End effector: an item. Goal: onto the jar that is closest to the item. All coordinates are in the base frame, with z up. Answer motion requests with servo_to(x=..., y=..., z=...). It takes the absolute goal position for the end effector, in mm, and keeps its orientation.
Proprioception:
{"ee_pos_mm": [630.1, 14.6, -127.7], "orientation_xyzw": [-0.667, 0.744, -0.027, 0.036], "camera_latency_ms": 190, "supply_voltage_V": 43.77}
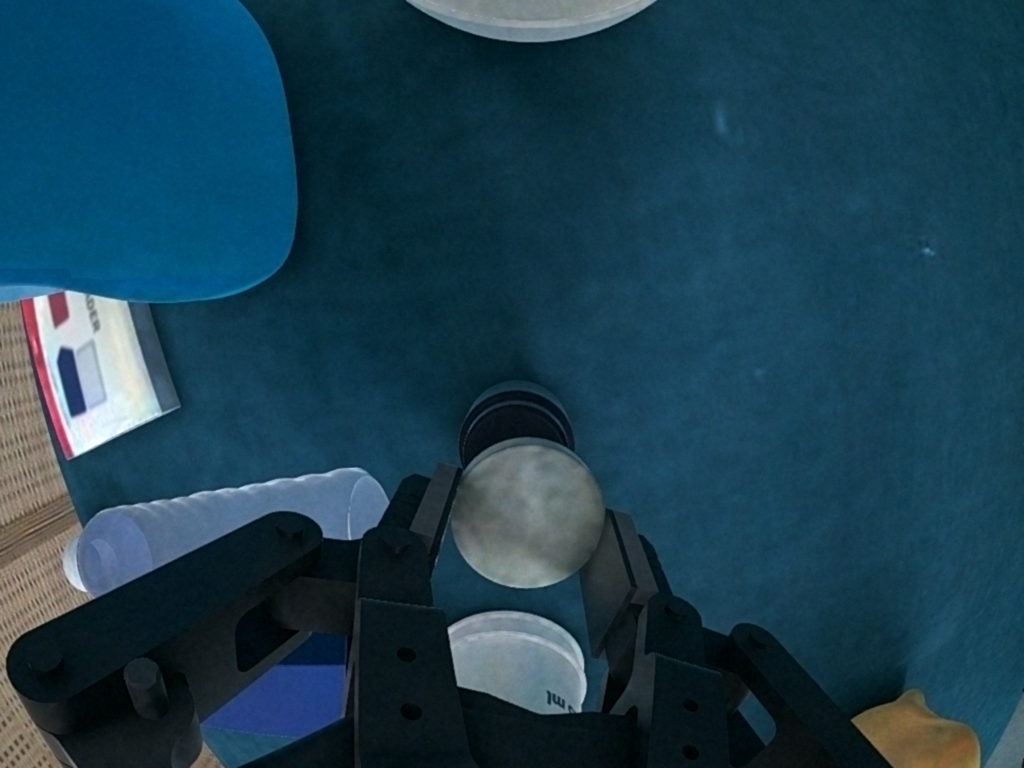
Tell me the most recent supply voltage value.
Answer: 43.77 V
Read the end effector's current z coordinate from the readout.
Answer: -127.7
